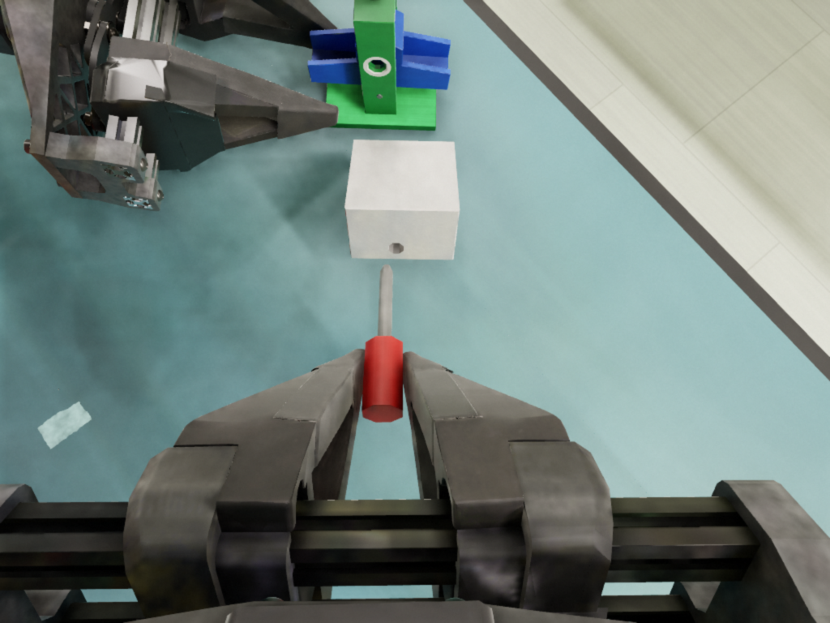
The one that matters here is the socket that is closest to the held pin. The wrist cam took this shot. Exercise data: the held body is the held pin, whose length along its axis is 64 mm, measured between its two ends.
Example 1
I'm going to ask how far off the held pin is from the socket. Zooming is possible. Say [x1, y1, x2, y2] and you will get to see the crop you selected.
[330, 190, 460, 320]
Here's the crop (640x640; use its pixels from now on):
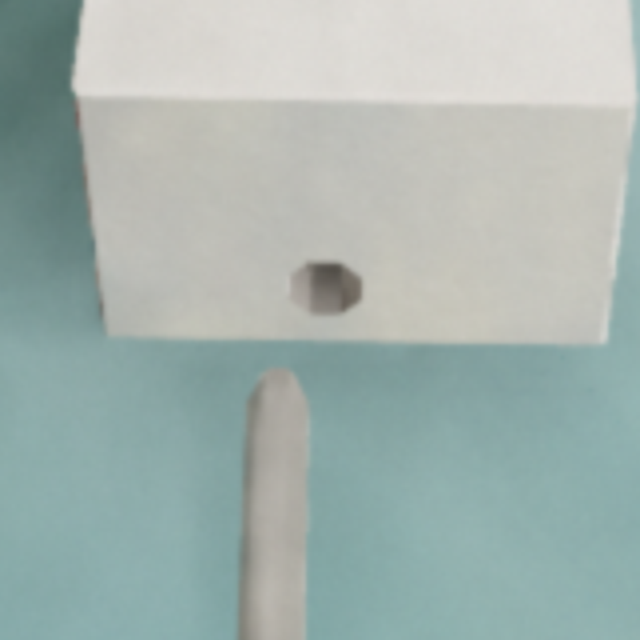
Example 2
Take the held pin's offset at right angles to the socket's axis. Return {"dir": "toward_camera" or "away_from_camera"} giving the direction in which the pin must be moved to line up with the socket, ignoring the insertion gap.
{"dir": "away_from_camera"}
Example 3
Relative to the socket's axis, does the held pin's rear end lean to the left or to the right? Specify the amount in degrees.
Right, 1°
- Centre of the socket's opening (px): x=325, y=288
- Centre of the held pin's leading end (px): x=278, y=375
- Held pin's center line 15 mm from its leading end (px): x=274, y=518
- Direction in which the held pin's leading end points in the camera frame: [-0.02, -0.80, 0.60]
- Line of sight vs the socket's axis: 46°
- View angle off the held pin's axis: 47°
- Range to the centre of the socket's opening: 20.1 cm
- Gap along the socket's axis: 13 mm
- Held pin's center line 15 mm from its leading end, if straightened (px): x=271, y=519
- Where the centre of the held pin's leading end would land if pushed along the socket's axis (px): x=283, y=263
